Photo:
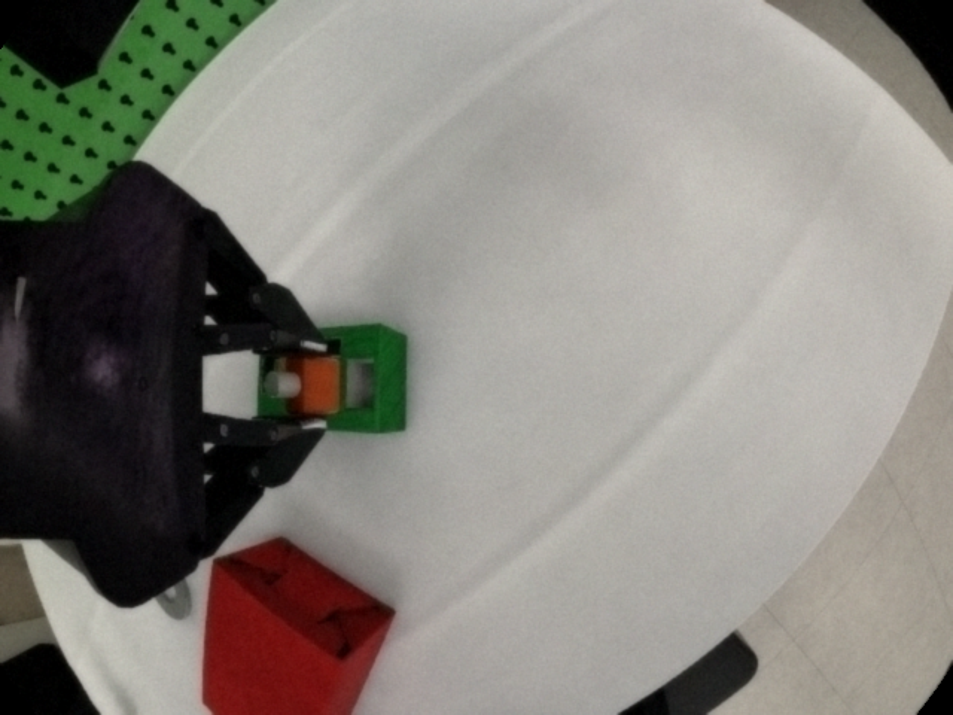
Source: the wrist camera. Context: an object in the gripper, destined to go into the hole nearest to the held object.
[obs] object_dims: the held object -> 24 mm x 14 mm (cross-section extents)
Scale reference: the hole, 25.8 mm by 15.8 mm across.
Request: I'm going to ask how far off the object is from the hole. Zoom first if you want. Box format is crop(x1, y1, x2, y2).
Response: crop(240, 290, 410, 460)
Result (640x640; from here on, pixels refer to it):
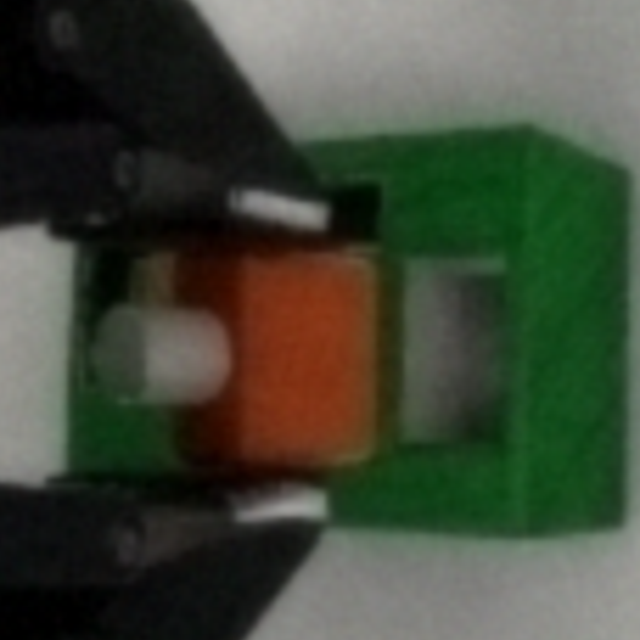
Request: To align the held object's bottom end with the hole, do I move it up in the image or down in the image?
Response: up
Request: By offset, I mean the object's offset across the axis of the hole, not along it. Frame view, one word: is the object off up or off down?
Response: down
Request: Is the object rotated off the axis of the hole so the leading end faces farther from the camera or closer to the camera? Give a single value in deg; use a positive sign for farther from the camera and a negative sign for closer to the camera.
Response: -6
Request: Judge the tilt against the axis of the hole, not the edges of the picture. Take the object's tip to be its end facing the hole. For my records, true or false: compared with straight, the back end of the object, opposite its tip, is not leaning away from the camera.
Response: False
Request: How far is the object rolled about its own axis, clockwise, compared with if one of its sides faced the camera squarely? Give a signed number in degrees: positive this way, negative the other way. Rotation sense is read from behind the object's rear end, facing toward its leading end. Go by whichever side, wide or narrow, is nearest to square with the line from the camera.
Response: 0
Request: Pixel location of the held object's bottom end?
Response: [342, 359]
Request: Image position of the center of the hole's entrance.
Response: [450, 351]
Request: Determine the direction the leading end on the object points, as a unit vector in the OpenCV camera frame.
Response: [0.34, 0.07, 0.94]
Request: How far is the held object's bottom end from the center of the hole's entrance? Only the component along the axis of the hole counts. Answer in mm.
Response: 26.2 mm
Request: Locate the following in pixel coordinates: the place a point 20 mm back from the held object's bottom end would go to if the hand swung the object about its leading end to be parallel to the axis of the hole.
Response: [242, 345]
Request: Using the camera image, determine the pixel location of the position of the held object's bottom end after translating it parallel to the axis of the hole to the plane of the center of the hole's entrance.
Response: [450, 373]
